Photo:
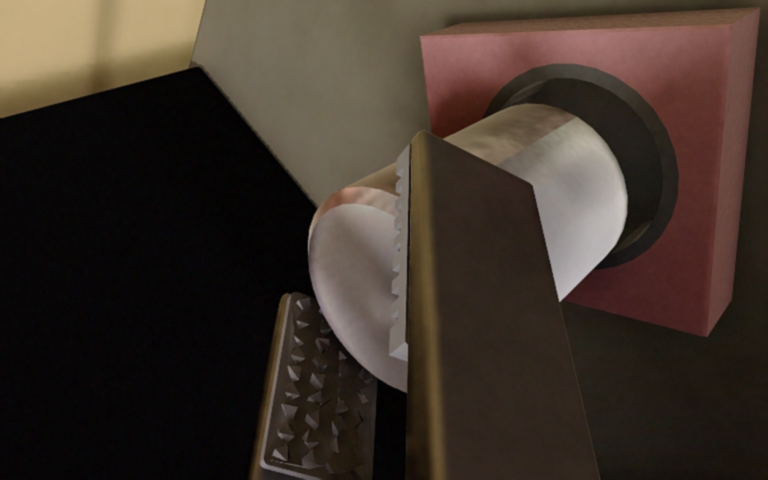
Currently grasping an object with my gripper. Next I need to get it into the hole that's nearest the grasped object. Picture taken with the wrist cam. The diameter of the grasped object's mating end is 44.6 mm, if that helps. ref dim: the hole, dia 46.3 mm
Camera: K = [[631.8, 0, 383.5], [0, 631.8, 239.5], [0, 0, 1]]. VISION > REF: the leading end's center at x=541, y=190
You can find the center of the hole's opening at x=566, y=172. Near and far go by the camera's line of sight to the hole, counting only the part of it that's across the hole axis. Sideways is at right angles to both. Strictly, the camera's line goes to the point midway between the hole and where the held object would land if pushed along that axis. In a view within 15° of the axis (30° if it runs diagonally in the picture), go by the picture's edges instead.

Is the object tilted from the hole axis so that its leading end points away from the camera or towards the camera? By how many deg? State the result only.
0°

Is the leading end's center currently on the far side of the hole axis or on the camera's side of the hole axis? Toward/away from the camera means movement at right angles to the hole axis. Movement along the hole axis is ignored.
far side

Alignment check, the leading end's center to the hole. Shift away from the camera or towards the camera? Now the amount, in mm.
5.7 mm towards

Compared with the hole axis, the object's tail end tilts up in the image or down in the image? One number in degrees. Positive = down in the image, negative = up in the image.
0

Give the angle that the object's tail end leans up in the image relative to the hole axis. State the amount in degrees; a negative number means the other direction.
0
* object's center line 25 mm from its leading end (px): x=485, y=229
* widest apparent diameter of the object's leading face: 180 px
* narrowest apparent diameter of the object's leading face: 149 px
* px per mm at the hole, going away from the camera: 3.5
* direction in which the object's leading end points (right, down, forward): [0.66, -0.40, 0.64]

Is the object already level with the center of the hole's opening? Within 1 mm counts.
no
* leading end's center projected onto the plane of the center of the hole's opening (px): x=550, y=183
